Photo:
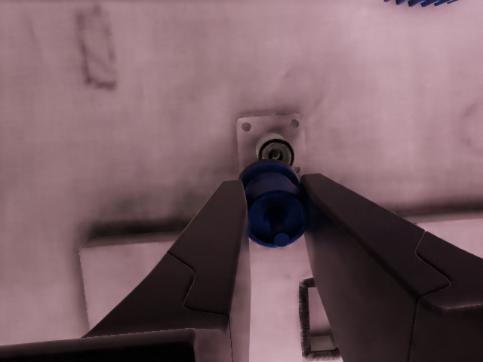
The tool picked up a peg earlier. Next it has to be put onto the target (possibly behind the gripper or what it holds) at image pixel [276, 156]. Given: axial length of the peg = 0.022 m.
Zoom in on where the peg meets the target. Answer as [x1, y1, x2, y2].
[170, 110, 320, 260]
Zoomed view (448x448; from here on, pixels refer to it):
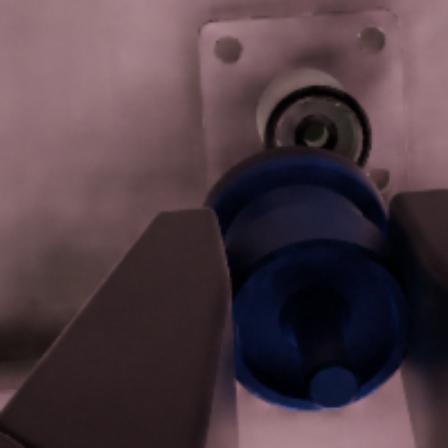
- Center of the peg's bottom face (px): [291, 230]
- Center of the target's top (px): [318, 139]
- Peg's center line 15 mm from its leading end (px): [318, 330]
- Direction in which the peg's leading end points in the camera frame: [-0.07, -0.43, 0.90]
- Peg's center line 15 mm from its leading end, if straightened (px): [306, 275]
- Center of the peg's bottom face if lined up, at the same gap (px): [324, 149]
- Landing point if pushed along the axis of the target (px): [286, 217]
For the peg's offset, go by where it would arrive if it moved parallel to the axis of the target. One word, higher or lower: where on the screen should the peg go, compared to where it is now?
higher
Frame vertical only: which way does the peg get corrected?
Toward the top
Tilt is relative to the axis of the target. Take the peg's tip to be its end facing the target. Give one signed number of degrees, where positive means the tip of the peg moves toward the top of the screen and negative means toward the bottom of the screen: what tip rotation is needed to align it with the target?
-15
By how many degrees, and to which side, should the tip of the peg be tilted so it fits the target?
3° to the right
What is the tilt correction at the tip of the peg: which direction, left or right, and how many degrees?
Right, 3°
